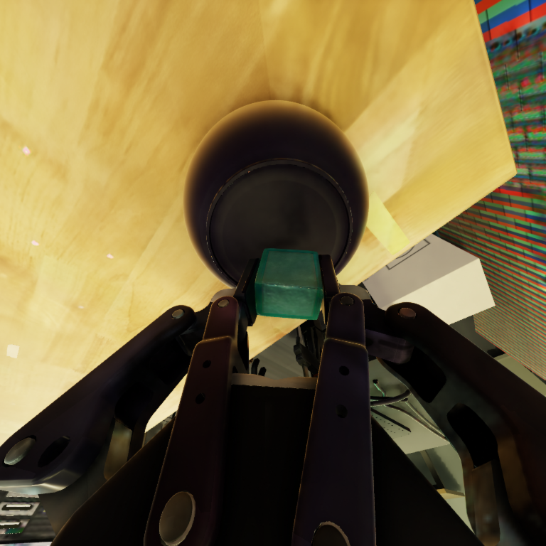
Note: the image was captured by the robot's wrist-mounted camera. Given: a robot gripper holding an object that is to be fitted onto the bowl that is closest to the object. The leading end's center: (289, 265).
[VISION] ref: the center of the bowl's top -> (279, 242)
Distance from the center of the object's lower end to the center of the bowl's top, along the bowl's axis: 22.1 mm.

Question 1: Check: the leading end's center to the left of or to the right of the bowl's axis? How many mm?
Right, 3.5 mm
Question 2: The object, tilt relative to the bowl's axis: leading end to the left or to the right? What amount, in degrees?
Right, 8.6°
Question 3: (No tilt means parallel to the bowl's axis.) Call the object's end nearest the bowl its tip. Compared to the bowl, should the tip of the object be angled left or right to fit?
Left.
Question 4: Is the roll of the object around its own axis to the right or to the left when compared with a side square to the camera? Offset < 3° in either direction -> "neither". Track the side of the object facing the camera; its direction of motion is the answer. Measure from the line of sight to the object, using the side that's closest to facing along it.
neither
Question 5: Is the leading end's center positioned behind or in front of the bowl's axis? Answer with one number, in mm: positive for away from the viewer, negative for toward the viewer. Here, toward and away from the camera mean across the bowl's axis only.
7.0
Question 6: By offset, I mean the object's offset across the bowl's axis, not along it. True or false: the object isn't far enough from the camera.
False
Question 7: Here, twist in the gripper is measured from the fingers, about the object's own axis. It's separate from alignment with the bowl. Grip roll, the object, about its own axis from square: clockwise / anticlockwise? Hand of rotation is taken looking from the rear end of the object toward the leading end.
Clockwise
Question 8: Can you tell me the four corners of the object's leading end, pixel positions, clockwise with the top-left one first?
(264, 247), (318, 250), (312, 282), (265, 279)
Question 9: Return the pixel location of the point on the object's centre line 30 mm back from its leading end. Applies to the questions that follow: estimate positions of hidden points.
(288, 297)
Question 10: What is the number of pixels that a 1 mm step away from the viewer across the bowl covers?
1.2
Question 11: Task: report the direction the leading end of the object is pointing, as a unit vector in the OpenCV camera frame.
[0.10, -0.58, 0.80]
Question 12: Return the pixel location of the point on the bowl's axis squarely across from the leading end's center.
(282, 257)
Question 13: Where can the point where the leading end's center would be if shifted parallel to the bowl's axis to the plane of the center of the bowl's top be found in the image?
(286, 249)
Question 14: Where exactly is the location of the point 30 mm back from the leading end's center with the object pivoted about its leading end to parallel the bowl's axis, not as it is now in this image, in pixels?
(296, 296)
